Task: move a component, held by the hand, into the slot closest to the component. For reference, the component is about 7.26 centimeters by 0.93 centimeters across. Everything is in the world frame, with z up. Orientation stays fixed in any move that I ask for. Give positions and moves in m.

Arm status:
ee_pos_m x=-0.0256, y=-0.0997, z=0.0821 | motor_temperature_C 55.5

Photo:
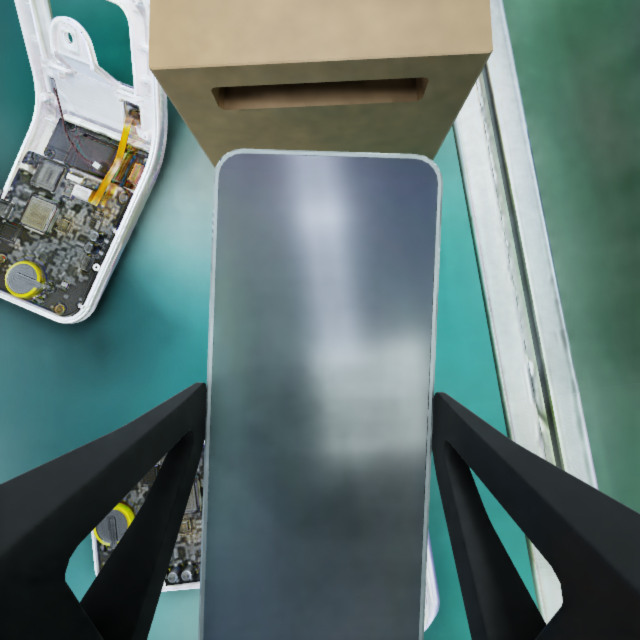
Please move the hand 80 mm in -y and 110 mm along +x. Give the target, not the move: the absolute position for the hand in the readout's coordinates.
x=0.0844, y=-0.1797, z=0.0821
